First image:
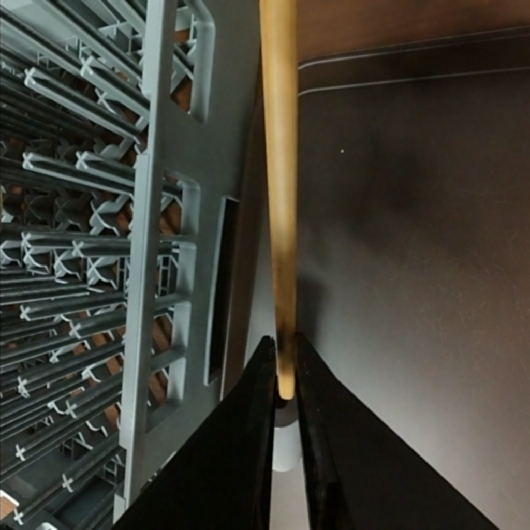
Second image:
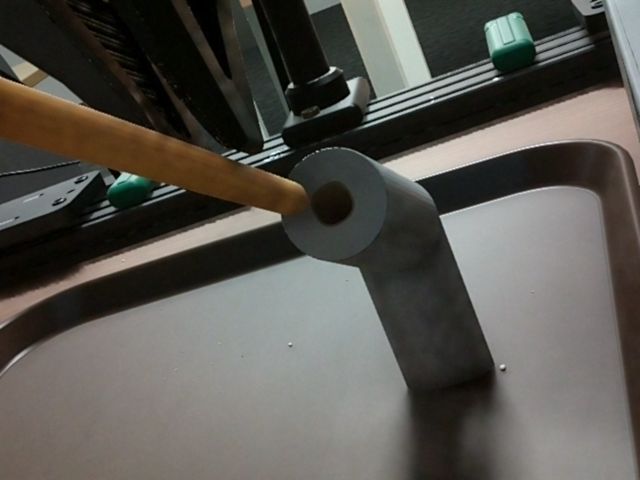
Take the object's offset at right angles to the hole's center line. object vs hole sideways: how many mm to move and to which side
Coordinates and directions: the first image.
4.6 mm, left
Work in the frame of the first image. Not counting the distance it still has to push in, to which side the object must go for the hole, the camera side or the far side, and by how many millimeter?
To the far side, 2.9 mm.
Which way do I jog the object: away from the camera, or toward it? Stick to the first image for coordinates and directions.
away
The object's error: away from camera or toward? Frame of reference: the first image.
Toward the camera.
